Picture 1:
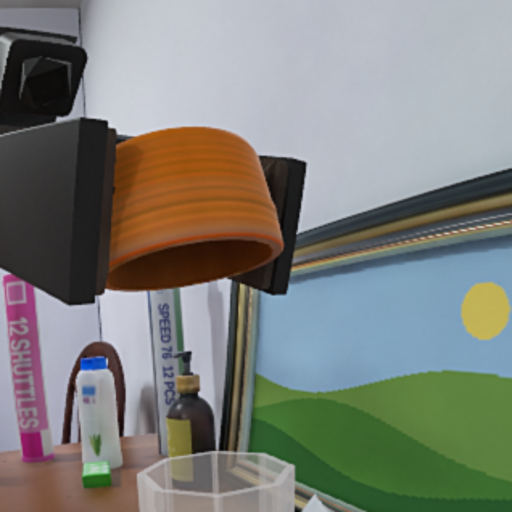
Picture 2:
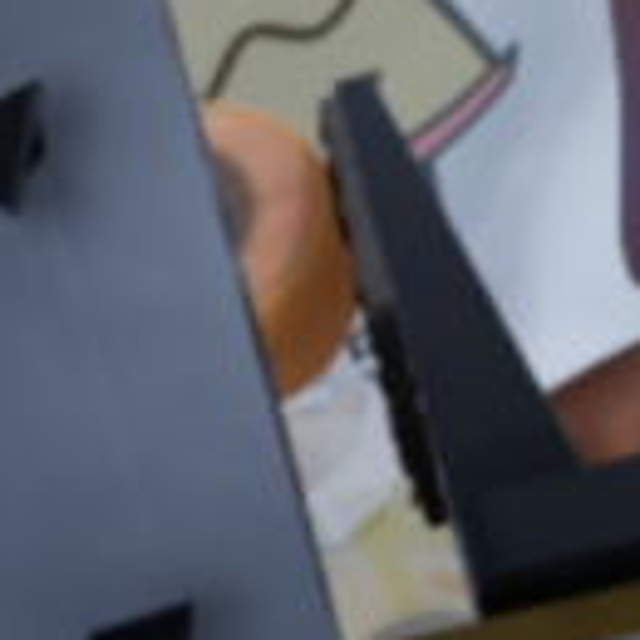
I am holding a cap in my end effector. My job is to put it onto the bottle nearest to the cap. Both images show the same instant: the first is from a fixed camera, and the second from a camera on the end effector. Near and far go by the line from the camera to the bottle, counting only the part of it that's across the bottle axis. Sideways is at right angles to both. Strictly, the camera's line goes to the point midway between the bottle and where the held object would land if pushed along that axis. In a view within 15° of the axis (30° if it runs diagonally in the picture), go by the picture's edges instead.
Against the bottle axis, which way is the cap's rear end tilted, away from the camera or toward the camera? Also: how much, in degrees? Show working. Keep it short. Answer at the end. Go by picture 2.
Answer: If it were straight, the cap would be seen about 40° from end-on
It's seen about 32° from end-on
Its rear end leans 40 - 32 = 8° toward the camera, so its lower end points away from the camera
Answer: Toward, 8°
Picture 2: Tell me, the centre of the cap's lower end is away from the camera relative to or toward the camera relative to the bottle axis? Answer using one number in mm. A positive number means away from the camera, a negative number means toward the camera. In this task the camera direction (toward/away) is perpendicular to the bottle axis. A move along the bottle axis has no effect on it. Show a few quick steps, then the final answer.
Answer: Picture 2: lower end at (228, 297), bottle at (289, 421)
Picture 1: lower end at (189, 267), bottle at (216, 470)
Let g be the gap along the axis, d the offset away from picture 2's camera, and s the offset to the right in picture 2
s ≈ -0.2 mm
In picture 2 it looks 16.2 mm out along the axis: 0.55 g + 0.83 d = 16.2
In picture 1 it looks 33.0 mm out along the axis: 0.96 g - 0.17 d - 0.23 s = 33.0
Solving: g = 33.8 mm, d = -2.9 mm
Answer: -2.9
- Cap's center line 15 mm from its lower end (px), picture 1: (172, 186)
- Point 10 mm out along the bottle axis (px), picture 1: (213, 411)
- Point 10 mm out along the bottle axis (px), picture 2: (271, 384)
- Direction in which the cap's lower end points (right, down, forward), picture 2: [0.19, 0.48, 0.86]
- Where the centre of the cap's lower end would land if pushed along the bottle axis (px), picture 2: (296, 437)
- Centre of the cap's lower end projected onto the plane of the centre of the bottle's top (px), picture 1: (202, 467)
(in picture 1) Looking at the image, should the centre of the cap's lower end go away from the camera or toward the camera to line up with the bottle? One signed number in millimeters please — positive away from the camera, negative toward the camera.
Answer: -2.0
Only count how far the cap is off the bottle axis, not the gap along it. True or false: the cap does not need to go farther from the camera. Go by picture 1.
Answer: True
